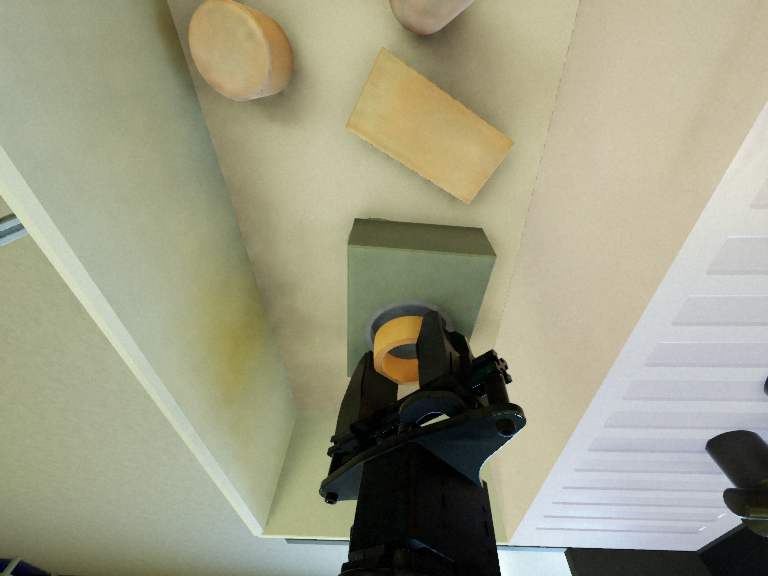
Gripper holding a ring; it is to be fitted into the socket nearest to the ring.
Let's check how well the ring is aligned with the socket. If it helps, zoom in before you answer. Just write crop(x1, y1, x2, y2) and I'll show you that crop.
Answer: crop(350, 240, 500, 390)
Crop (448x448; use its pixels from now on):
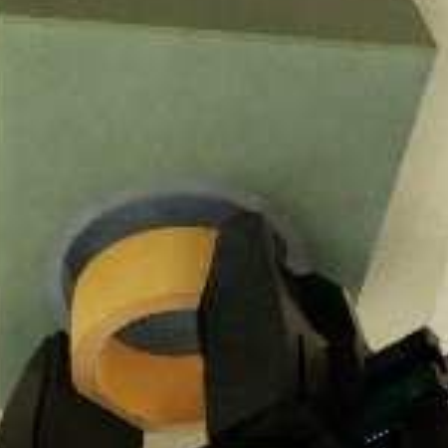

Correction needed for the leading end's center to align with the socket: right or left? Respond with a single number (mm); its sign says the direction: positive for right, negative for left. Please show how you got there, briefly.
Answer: Leading end at [179, 303], socket at [176, 284]
Gap along the axis ≈ 2.6 mm
Pushed straight in, it lands at [178, 293]
Its miss has a component of 1.5 px right
Scale that way ≈ 5.21 px/mm
Offset = 1.5 / 5.21 = 0.3 mm
Answer: -0.3

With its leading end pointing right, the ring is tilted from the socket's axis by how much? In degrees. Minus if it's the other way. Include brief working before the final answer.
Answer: Leading end at [179, 303]
10 mm back along its center line: [182, 344]
If it were straight, that would be at [181, 342]
The difference has a component of 1.2 px right
At about 5.49 px/mm, that's 1.2 / 5.49 = 0.2 mm
Its rear end leans asin(0.2 / 10) = 1° that way, so its leading end points left
Answer: -1

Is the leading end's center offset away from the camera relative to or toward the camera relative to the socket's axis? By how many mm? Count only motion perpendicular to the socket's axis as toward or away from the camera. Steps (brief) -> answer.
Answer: Leading end at [179, 303], socket at [176, 284]
Gap along the axis ≈ 2.6 mm
Pushed straight in, it lands at [178, 293]
Its miss has a component of 9.8 px away from the camera
Scale that way ≈ 3.77 px/mm
Offset = 9.8 / 3.77 = 2.6 mm
Answer: away, 2.6 mm

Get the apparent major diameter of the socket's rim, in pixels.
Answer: 234 px

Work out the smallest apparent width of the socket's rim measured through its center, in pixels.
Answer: 170 px

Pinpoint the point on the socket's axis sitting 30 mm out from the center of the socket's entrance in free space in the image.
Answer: [182, 411]

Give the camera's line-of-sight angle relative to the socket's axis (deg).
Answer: 44°
